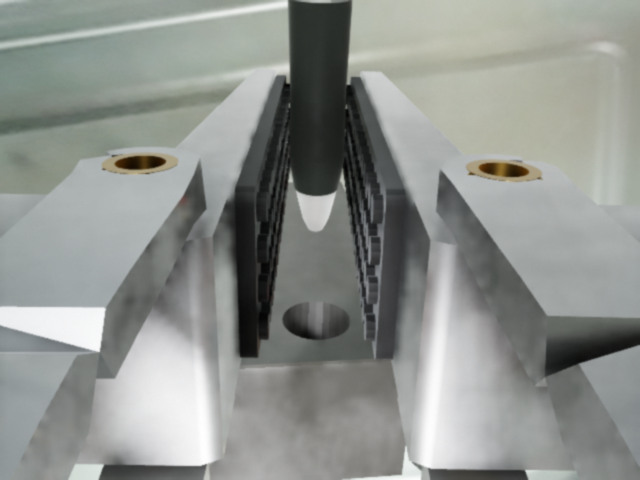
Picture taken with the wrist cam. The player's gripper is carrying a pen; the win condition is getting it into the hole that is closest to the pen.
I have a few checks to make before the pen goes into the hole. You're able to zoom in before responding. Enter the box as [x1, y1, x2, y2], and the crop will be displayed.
[120, 20, 480, 380]
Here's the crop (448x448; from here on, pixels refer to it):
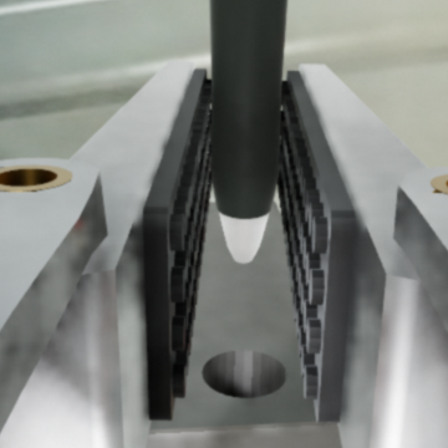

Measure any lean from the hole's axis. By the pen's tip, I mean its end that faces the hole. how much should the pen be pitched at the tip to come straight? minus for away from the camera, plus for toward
+3°

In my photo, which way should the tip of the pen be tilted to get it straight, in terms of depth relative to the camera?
Toward the camera

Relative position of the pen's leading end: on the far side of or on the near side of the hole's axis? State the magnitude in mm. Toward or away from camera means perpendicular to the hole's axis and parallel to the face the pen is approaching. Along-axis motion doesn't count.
1.8 mm to the near side

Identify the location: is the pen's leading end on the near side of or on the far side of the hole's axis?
near side

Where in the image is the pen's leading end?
(243, 259)

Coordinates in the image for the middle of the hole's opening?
(244, 373)

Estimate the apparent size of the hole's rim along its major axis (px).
85

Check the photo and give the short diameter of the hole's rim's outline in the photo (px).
48

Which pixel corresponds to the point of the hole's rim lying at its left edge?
(201, 371)

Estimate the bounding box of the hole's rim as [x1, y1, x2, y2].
[201, 350, 286, 398]

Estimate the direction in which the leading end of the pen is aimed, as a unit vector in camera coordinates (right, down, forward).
[-0.02, 0.87, 0.49]

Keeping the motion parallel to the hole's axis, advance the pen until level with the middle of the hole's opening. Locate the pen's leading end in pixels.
(239, 378)

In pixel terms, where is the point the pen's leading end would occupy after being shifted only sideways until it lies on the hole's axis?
(249, 255)
